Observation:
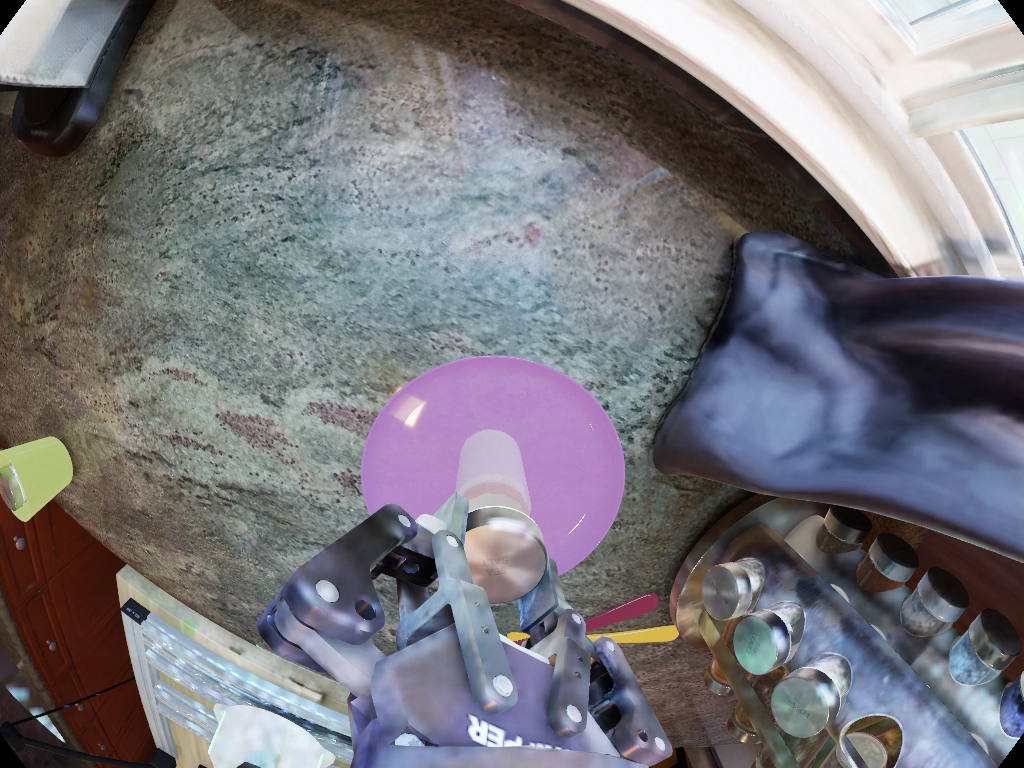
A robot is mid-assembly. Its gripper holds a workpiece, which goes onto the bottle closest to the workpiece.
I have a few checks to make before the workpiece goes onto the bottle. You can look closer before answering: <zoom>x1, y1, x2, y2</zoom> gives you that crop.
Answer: <zoom>370, 440, 590, 660</zoom>
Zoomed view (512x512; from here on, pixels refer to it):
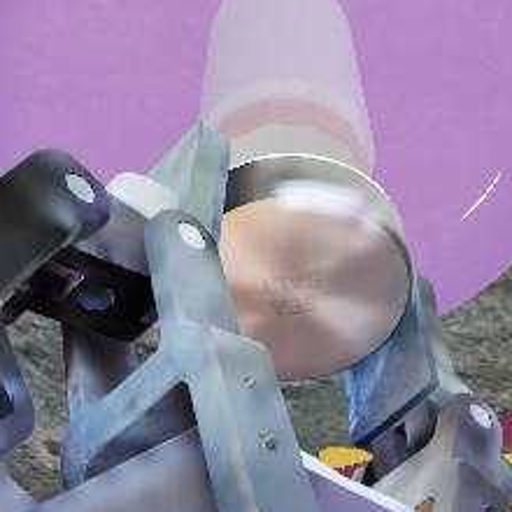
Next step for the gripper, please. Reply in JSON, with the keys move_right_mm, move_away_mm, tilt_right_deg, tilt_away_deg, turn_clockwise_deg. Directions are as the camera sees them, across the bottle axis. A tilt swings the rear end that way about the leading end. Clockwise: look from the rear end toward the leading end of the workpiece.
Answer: {"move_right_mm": -0.3, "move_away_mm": 6.3, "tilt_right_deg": -1, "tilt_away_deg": 1, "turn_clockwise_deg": 0}
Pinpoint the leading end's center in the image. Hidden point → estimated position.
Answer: (289, 252)
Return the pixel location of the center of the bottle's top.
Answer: (285, 192)
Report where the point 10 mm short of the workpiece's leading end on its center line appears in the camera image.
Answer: (291, 281)
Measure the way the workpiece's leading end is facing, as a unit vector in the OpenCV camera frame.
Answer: [-0.08, -0.21, 0.97]
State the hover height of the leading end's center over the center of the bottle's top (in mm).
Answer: 32.1 mm
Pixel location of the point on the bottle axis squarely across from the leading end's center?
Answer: (288, 277)
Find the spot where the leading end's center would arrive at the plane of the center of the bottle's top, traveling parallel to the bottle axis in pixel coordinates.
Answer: (286, 168)
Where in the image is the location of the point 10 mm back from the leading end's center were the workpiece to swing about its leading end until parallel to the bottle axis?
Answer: (290, 282)
